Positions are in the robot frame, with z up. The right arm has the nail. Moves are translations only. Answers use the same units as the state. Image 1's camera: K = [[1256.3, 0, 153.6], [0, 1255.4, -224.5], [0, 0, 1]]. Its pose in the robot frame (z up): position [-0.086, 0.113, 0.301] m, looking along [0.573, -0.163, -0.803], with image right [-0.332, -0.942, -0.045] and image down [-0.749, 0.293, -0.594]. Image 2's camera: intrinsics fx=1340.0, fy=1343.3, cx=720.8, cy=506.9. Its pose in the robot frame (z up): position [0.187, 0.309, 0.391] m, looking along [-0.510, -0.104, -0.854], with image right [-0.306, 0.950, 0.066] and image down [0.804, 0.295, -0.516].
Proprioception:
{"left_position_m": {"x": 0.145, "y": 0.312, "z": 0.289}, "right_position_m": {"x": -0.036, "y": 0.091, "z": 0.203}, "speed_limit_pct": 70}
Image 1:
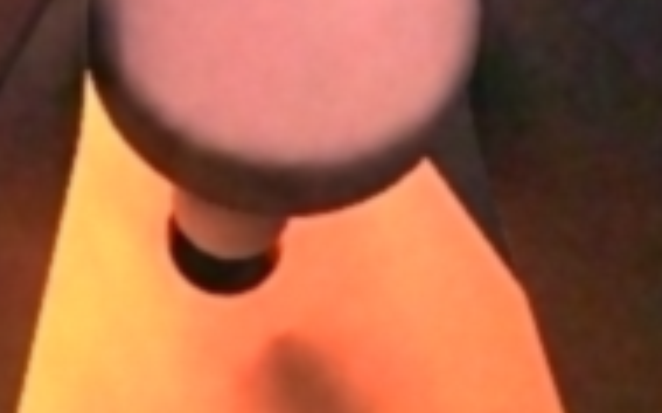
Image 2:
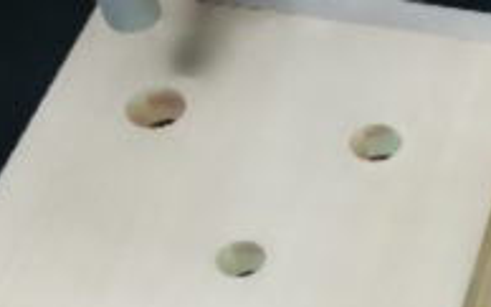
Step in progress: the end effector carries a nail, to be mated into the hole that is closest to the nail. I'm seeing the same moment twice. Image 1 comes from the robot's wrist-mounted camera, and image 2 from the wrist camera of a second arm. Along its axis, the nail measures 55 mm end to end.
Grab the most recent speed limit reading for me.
70%
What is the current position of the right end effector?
{"x": -0.036, "y": 0.091, "z": 0.203}
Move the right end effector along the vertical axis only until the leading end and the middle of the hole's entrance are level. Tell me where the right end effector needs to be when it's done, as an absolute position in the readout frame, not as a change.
{"x": -0.036, "y": 0.091, "z": 0.176}
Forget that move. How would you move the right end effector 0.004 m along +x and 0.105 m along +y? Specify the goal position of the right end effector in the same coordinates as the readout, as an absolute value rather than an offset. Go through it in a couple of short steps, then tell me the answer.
Now at {"x": -0.036, "y": 0.091, "z": 0.203}
Move by {"x": 0.004, "y": 0.105, "z": 0.000}
x: -0.036 + 0.004 = -0.032
y: 0.091 + 0.105 = 0.196
z: 0.203 + 0.000 = 0.203
Final answer: {"x": -0.032, "y": 0.196, "z": 0.203}
